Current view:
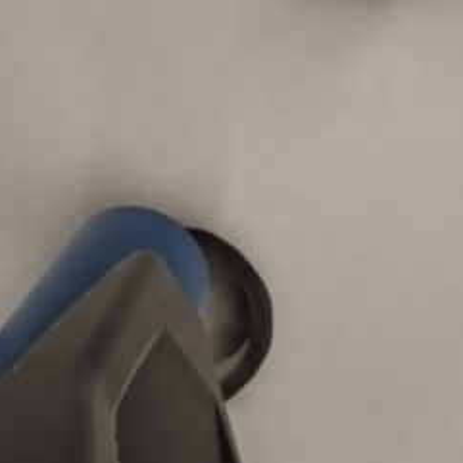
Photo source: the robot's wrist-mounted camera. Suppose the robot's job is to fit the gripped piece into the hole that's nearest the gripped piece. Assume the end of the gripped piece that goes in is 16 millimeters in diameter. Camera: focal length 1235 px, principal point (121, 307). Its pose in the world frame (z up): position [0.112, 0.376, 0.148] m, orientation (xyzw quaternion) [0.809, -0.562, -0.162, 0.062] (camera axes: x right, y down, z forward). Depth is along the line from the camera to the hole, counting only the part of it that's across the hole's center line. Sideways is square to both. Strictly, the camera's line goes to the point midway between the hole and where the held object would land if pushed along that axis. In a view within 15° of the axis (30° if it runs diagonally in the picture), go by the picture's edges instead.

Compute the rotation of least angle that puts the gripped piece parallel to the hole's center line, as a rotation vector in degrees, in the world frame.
[0, 6, 0]

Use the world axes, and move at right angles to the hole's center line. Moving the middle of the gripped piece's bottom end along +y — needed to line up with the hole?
No

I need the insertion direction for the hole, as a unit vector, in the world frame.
[0.00, 0.00, -1.00]

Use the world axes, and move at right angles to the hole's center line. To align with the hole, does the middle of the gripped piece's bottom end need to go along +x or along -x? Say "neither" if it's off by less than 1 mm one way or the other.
-x

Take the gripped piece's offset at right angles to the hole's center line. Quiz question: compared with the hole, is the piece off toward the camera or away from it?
Toward it

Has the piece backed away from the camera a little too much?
No

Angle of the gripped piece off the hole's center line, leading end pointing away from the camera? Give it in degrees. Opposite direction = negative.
-6

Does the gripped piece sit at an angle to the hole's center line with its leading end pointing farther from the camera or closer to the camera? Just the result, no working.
Closer

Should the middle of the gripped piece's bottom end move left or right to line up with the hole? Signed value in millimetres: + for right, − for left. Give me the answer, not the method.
+6.4
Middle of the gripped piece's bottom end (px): (135, 277)
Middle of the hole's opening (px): (177, 320)
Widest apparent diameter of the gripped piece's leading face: 151 px
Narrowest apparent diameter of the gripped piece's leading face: 137 px
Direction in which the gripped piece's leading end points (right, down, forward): [0.22, -0.37, 0.90]
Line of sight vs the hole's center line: 19 degrees
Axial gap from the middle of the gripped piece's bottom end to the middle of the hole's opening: 9.2 mm
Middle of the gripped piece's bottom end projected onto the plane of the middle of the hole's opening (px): (150, 255)
